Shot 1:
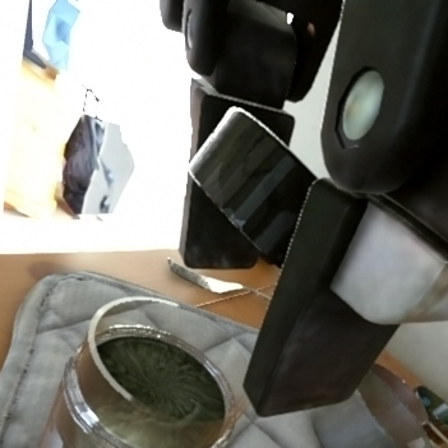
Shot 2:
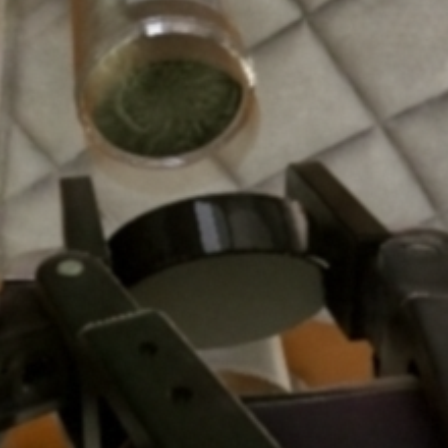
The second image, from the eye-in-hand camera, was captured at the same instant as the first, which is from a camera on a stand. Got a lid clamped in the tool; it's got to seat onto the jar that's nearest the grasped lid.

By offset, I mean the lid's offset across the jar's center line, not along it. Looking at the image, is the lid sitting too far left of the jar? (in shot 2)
No

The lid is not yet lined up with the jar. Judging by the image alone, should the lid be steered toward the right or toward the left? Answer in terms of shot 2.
Toward the left

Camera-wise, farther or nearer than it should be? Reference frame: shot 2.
Farther

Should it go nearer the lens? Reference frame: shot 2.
Yes

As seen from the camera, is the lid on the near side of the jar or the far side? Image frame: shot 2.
far

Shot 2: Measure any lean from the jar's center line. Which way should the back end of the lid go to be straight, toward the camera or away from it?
Toward the camera, by 15°.

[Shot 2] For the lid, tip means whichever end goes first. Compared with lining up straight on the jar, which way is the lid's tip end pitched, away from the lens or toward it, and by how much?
Toward the lens, 15°
